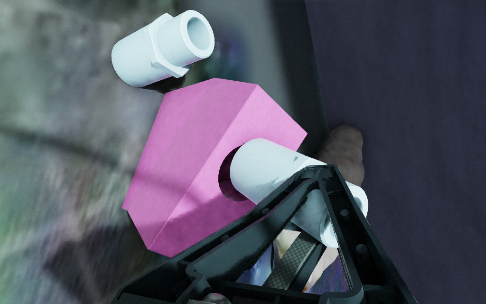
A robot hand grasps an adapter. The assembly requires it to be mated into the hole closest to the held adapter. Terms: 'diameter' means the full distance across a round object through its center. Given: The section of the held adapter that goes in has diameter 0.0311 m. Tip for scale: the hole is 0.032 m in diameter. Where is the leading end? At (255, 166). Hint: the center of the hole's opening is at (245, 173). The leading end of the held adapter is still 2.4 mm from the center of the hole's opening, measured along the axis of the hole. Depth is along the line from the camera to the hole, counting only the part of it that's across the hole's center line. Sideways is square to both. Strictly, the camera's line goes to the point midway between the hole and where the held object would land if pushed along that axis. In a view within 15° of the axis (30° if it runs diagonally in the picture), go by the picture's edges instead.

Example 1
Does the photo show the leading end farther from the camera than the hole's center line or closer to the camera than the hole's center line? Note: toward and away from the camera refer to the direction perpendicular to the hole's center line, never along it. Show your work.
Leading end at (255, 166), hole at (245, 173)
Gap along the axis ≈ 2.4 mm
Pushed straight in, it lands at (252, 165)
Its miss has a component of 2.6 px farther from the camera
Scale that way ≈ 1.47 px/mm
Offset = 2.6 / 1.47 = 1.8 mm
So: Farther

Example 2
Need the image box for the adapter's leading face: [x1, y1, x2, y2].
[229, 138, 278, 194]

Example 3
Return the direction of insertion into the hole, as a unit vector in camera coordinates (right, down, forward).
[-0.52, -0.27, 0.81]

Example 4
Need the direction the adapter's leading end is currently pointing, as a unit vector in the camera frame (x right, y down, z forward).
[-0.52, -0.28, 0.81]

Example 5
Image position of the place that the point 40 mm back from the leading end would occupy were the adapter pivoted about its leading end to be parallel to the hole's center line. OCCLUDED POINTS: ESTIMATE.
(307, 195)

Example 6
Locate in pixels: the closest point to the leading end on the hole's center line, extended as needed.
(247, 174)

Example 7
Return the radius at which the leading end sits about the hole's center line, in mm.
5.9 mm
